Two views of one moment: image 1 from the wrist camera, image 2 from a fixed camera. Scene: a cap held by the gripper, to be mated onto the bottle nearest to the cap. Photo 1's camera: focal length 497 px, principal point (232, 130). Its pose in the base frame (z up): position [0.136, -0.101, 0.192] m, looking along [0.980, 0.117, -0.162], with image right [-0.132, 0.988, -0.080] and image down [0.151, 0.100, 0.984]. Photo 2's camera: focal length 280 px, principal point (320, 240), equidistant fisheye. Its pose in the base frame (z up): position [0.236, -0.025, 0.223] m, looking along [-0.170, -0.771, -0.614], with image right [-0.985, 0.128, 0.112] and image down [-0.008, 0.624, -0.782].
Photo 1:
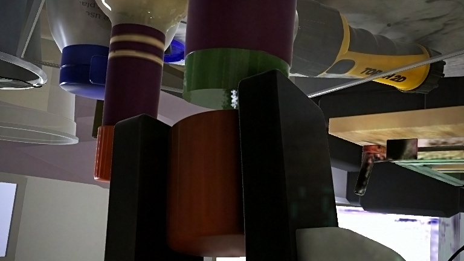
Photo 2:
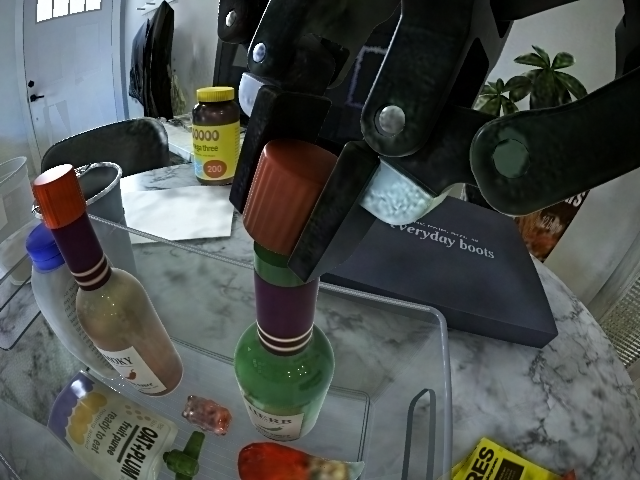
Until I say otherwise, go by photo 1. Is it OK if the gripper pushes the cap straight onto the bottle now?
Not yet. Swing the cap's rear end 6 deg left and 15 deg away from the camera, pivoting on its leading end. Shift the cap 0.5 mm right and 1.5 mm towards the camera. Then slide it straight on.
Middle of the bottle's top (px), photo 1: (234, 102)
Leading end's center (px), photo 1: (229, 135)
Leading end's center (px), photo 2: (283, 225)
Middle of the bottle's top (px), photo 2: (288, 244)
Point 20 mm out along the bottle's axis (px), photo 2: (291, 183)
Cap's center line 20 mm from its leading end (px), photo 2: (309, 165)
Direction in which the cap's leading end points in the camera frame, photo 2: [-0.38, 0.71, 0.59]
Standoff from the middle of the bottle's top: 6.4 mm
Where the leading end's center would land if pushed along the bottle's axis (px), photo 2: (282, 243)
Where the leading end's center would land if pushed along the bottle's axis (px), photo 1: (231, 103)
